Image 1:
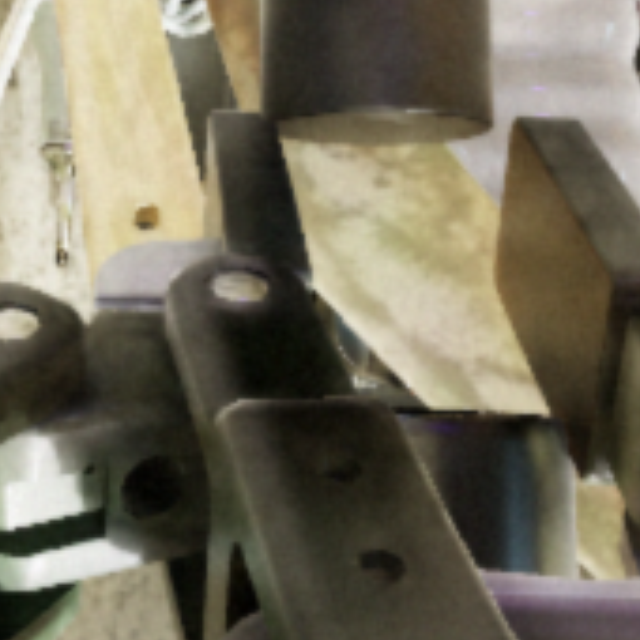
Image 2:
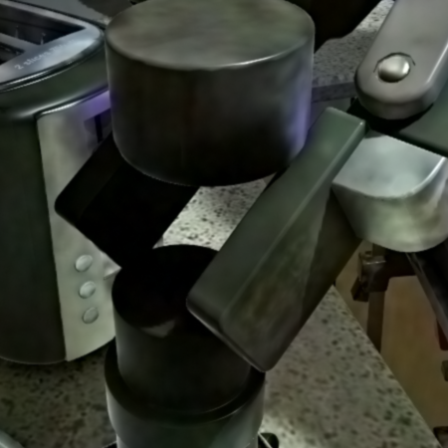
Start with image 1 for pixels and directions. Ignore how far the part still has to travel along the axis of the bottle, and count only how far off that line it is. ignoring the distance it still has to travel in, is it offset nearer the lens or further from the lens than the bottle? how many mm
nearer the lens, 4.7 mm

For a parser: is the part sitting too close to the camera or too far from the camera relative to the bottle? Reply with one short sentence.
It is too close to the camera.

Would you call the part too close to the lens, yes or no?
Yes

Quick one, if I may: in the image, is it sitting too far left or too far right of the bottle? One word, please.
right

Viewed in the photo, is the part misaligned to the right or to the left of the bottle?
Right
